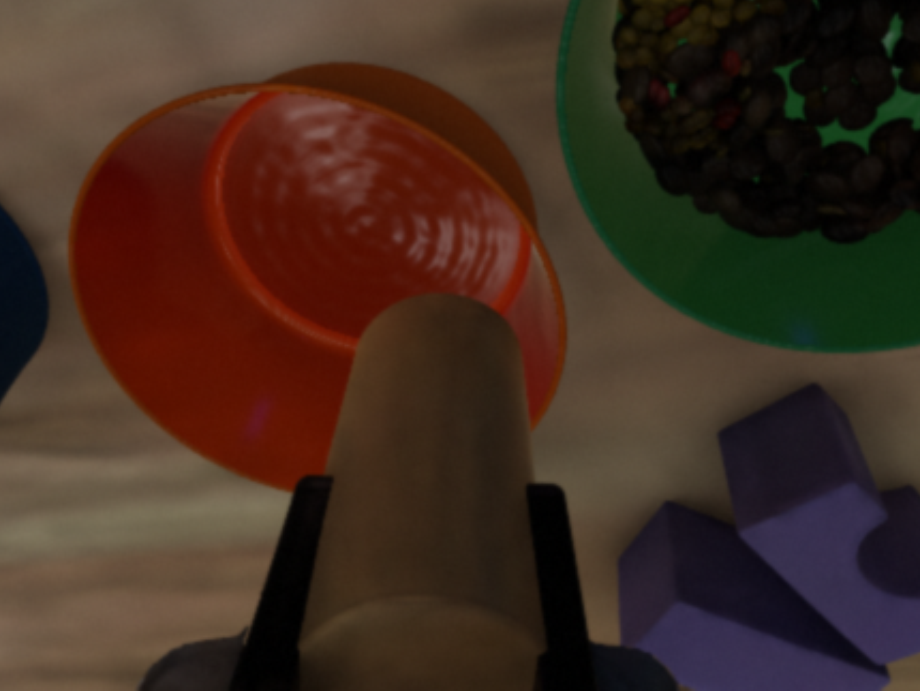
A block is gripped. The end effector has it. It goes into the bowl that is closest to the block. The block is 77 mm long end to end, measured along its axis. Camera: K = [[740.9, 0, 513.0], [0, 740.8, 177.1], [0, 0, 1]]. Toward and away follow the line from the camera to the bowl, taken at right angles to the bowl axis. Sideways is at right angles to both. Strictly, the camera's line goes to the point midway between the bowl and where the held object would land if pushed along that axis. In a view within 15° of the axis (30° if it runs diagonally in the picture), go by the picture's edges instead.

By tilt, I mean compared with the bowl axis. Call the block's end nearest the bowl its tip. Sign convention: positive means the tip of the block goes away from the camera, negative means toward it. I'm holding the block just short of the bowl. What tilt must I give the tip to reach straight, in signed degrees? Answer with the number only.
-10

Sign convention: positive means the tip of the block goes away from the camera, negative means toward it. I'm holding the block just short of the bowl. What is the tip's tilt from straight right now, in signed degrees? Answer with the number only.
10
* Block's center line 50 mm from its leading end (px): (434, 542)
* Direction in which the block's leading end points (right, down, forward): [-0.08, -0.36, 0.93]
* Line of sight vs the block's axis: 35°
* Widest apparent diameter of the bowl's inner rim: 500 px
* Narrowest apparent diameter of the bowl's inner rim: 377 px
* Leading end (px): (439, 364)
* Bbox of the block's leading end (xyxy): [354, 290, 521, 432]
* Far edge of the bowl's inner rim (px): (259, 476)
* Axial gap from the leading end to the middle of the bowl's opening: 6.9 mm
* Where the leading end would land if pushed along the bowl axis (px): (444, 344)
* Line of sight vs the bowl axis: 43°

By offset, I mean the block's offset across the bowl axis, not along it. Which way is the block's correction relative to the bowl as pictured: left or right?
Left

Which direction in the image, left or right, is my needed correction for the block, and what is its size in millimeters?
Left, 30.8 mm

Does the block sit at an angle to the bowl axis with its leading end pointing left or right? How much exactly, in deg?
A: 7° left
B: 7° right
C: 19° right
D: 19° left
A

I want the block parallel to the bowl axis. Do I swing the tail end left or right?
Left
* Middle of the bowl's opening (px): (313, 323)
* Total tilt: 12°
